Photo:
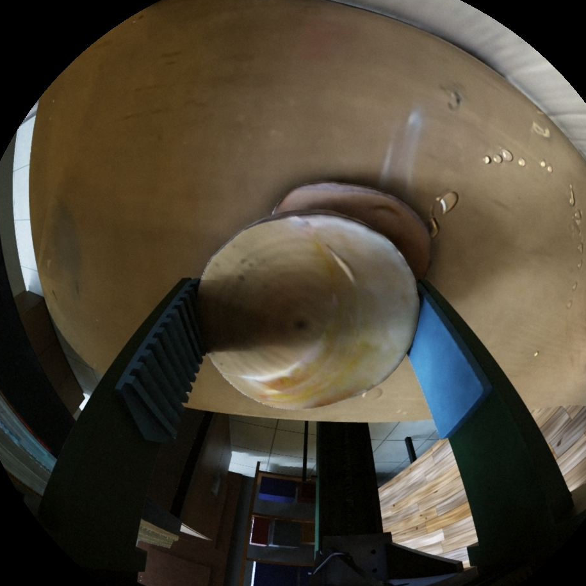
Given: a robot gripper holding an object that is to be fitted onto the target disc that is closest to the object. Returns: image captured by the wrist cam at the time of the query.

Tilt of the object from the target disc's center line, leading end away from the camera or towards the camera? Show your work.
Leading end at [308, 306]
10 mm back along its center line: [306, 318]
If it were straight, that would be at [307, 320]
The difference has a component of 1.9 px towards the camera
At about 2.57 px/mm, that's 1.9 / 2.57 = 0.7 mm
Its rear end leans asin(0.7 / 10) = 4° that way, so its leading end points away from the camera
Final answer: away
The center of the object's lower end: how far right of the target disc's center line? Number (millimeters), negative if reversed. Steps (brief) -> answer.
Leading end at [308, 306], target disc at [353, 252]
Gap along the axis ≈ 14.7 mm
Pushed straight on, it lands at [309, 290]
Its miss has a component of 49.8 px left
Scale that way ≈ 2.41 px/mm
Offset = 49.8 / 2.41 = 20.7 mm
Final answer: -20.7
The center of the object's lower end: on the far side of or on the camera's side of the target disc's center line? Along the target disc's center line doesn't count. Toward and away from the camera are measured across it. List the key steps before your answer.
Leading end at [308, 306], target disc at [353, 252]
Gap along the axis ≈ 14.7 mm
Pushed straight on, it lands at [309, 290]
Its miss has a component of 31.2 px away from the camera
Scale that way ≈ 2.26 px/mm
Offset = 31.2 / 2.26 = 13.8 mm
Final answer: far side
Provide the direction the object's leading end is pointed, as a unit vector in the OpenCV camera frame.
[0.03, -0.42, 0.91]
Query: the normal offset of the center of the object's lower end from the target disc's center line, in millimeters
24.8 mm
